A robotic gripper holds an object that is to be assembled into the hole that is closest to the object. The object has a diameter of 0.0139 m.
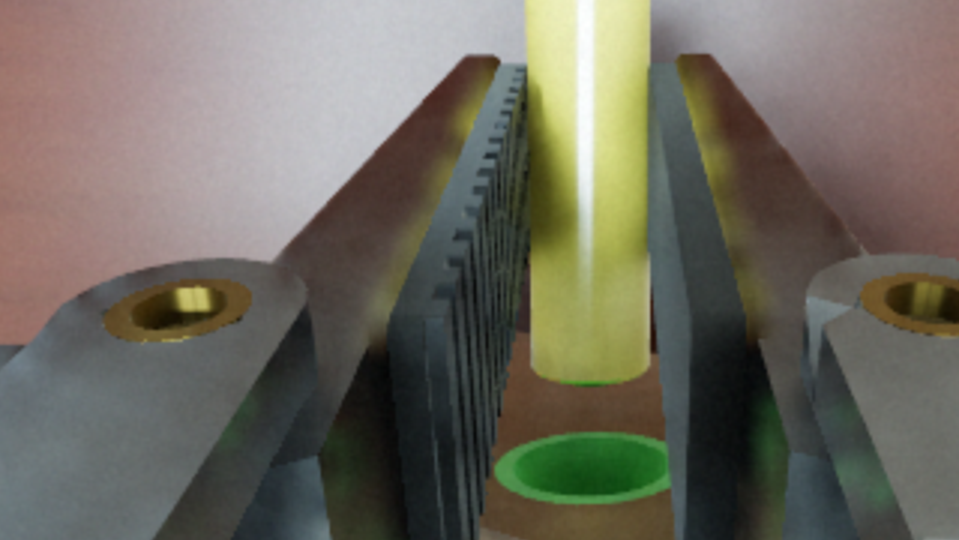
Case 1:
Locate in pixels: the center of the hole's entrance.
(591, 464)
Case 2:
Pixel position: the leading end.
(590, 381)
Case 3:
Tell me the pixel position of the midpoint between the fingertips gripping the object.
(588, 153)
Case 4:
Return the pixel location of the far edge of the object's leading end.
(590, 366)
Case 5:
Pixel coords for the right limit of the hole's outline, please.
(669, 462)
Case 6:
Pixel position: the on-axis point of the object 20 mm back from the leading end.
(589, 214)
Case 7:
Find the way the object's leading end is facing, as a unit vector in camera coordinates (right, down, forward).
[0.00, 0.98, 0.17]
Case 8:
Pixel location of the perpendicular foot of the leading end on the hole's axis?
(589, 405)
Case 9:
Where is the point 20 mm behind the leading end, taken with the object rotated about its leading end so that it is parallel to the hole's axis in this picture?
(586, 214)
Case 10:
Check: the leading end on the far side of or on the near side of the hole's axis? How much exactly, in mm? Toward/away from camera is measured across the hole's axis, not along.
9.3 mm to the far side
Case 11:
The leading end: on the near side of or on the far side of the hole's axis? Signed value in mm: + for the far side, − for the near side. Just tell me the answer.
9.3
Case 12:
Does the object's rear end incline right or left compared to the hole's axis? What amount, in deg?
1° right
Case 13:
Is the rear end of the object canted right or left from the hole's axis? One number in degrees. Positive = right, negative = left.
1
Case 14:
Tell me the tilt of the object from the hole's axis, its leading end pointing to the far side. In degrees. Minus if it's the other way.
0
